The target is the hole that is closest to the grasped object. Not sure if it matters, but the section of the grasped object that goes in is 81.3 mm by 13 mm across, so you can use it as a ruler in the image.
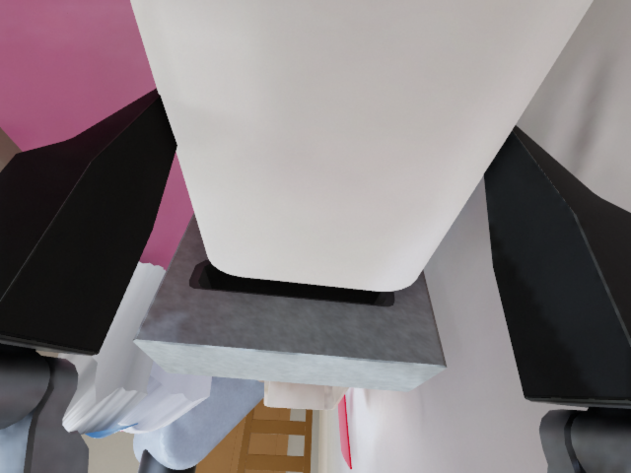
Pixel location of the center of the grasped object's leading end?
[312, 275]

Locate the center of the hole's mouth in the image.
[294, 282]

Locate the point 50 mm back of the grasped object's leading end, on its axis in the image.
[326, 183]

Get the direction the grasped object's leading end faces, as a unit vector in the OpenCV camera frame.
[-0.09, 0.64, 0.77]

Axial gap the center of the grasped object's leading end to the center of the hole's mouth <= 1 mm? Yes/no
No

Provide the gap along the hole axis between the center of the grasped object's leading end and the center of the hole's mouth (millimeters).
6.8 mm

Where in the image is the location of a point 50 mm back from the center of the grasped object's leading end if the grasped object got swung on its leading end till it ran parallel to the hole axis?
[328, 182]

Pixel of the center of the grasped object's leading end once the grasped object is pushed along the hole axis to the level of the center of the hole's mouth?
[310, 283]

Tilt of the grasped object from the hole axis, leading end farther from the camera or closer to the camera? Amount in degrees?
Farther, 1°

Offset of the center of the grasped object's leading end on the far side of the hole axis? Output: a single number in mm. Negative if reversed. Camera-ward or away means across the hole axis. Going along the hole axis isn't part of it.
+0.6

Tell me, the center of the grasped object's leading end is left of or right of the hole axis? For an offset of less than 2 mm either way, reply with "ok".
Right

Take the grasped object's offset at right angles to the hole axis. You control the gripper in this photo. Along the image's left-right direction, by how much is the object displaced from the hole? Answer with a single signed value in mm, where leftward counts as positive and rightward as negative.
-7.0 mm

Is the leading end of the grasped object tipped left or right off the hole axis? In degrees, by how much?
Right, 1°

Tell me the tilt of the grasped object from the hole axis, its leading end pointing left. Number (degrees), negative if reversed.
-1

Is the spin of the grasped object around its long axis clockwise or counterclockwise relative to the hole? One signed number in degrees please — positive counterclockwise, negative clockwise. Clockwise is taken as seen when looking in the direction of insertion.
-1
